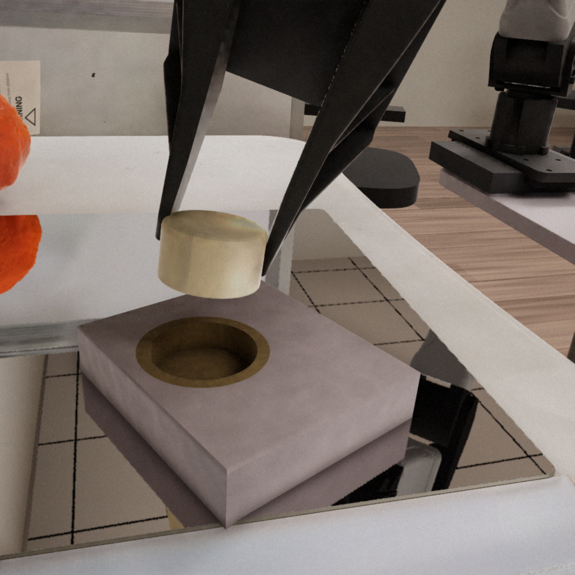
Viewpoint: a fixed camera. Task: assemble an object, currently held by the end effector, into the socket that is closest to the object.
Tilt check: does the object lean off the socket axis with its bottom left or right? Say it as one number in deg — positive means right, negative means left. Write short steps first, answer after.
Bottom at x=209, y=278
10 mm back along its center line: x=213, y=246
If it were straight, that would be at x=209, y=247
The difference has a component of 3.6 px right
At about 3.51 px/mm, that's 3.6 / 3.51 = 1.0 mm
Its upper end leans asin(1.0 / 10) = 6° that way, so its bottom points left
Final answer: -6
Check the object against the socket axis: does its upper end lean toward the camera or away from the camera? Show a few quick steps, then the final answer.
Bottom at x=209, y=278
10 mm back along its center line: x=213, y=246
If it were straight, that would be at x=209, y=247
The difference has a component of 1.0 px away from the camera
At about 1.34 px/mm, that's 1.0 / 1.34 = 0.7 mm
Its upper end leans asin(0.7 / 10) = 4° that way, so its bottom points toward the camera
Final answer: away
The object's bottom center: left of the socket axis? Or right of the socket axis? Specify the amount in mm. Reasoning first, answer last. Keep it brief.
Bottom at x=209, y=278, socket at x=203, y=348
Gap along the axis ≈ 23.4 mm
Pushed straight in, it lands at x=208, y=346
Its miss has a component of 4.8 px right
Scale that way ≈ 3.26 px/mm
Offset = 4.8 / 3.26 = 1.5 mm
Final answer: right, 1.5 mm
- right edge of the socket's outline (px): x=257, y=348
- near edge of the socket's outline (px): x=203, y=380
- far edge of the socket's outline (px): x=204, y=322
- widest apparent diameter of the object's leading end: 103 px
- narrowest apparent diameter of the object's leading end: 37 px
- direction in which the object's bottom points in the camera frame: [-0.16, 0.92, 0.35]
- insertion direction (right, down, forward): [-0.06, 0.90, 0.44]
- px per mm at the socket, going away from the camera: 1.7
